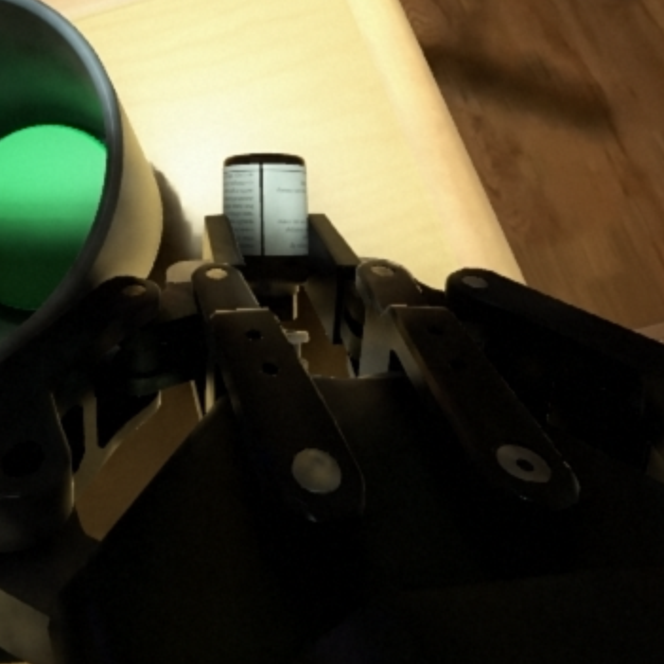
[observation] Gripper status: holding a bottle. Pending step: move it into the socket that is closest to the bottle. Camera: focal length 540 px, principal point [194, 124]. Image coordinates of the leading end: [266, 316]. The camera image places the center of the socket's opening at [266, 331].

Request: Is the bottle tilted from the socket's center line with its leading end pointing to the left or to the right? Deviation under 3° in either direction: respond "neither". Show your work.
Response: Leading end at [266, 316]
30 mm back along its center line: [264, 213]
If it were straight, that would be at [263, 214]
The difference has a component of 1.0 px to the right
At about 3.26 px/mm, that's 1.0 / 3.26 = 0.3 mm
Its rear end leans asin(0.3 / 30) = 1° that way, so its leading end points to the left
So: neither
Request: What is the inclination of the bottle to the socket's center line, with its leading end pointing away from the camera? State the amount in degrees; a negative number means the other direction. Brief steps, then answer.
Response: If it were straight, the bottle would be seen about 89° from end-on
It's seen about 81° from end-on
Its rear end leans 89 - 81 = 8° nearer to the camera, so its leading end points further from the camera
So: 8
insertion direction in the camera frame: [-0.01, 0.95, -0.31]
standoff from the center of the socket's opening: 4.5 mm
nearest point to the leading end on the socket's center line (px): [266, 316]
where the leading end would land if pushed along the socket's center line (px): [267, 332]
